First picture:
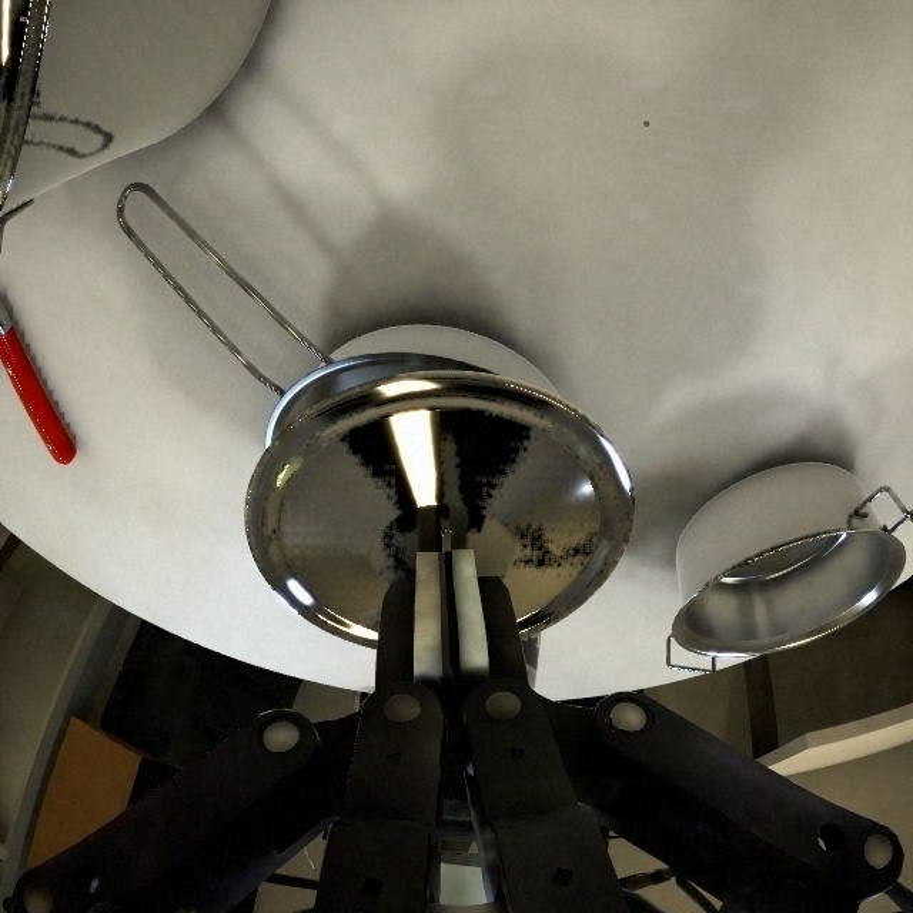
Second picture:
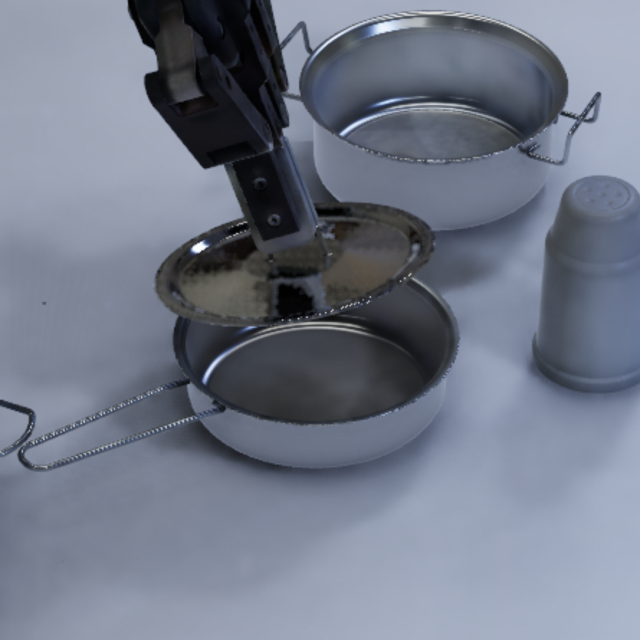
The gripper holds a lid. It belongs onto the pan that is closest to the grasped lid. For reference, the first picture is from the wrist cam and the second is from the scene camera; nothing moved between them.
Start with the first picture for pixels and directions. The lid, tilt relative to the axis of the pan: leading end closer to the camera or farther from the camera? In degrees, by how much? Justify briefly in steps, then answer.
If it were straight, the lid would be seen about 58° from end-on
It's seen about 47° from end-on
Its back end leans 58 - 47 = 11° closer to the camera, so its leading end points farther from the camera
=> Farther, 11°
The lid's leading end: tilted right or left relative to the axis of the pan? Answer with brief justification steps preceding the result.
Leading end at (454, 549)
10 mm back along its center line: (456, 580)
If it were straight, that would be at (448, 583)
The difference has a component of 7.2 px right
At about 4.17 px/mm, that's 7.2 / 4.17 = 1.7 mm
Its back end leans asin(1.7 / 10) = 10° that way, so its leading end points left
=> Left
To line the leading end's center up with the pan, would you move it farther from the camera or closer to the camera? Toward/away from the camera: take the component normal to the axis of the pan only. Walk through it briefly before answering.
The first picture: leading end at (454, 549), pan at (422, 495)
The second picture: leading end at (298, 263), pan at (316, 336)
Let g be the gap along the axis, d the offset away from the first picture's camera, and s the offset to the right in the first picture
s ≈ 11.5 mm
In the first picture it looks 11.4 mm out along the axis: 0.79 g + 0.62 d - 0.03 s = 11.4
In the second picture it looks -6.0 mm across the axis (right is positive): 0.97 d + 0.22 s = -6.0
Solving: g = 21.8 mm, d = -8.8 mm
=> Farther
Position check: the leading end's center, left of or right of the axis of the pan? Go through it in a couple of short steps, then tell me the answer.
Leading end at (454, 549), pan at (422, 495)
Gap along the axis ≈ 21.8 mm
Pushed straight on, it lands at (465, 485)
Its miss has a component of 40.0 px right
Scale that way ≈ 3.46 px/mm
Offset = 40.0 / 3.46 = 11.6 mm
=> Right
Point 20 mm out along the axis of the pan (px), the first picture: (408, 552)
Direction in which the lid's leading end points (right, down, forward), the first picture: [-0.07, -0.58, 0.81]
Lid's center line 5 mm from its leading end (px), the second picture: (296, 250)
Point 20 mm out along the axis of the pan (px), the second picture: (316, 290)
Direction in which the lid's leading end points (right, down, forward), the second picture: [0.13, 0.90, 0.42]
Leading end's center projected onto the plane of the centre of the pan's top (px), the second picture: (299, 313)
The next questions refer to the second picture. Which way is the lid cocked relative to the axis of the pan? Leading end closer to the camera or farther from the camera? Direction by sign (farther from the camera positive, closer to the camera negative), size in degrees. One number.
-13
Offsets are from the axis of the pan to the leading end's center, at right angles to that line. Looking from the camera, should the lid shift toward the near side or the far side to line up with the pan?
Near side
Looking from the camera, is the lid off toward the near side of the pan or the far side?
Far side
